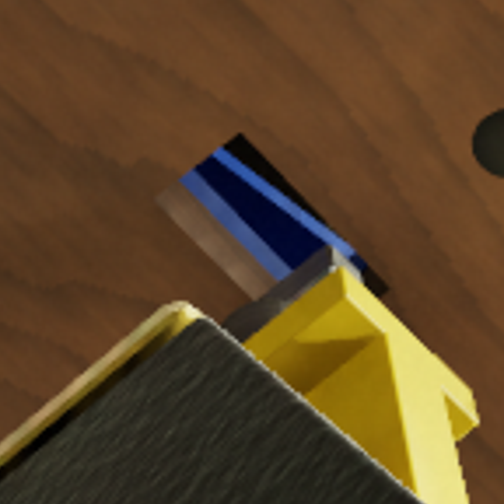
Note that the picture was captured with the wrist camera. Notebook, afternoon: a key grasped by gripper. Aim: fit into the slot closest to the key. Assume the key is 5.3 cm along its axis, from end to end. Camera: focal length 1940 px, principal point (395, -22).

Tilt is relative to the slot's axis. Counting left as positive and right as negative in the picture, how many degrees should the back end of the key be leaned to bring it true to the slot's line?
7°
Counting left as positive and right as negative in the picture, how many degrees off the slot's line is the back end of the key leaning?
-7°
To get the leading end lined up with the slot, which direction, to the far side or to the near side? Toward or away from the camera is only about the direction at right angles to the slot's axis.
Near side
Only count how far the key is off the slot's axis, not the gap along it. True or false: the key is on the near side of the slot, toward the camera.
False
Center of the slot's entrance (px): (273, 243)
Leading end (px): (266, 321)
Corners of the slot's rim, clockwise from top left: (155, 198), (239, 133), (389, 289), (305, 349)
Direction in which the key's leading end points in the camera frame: [-0.11, -0.36, 0.93]
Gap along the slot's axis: 7.1 mm
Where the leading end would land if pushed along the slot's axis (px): (273, 273)
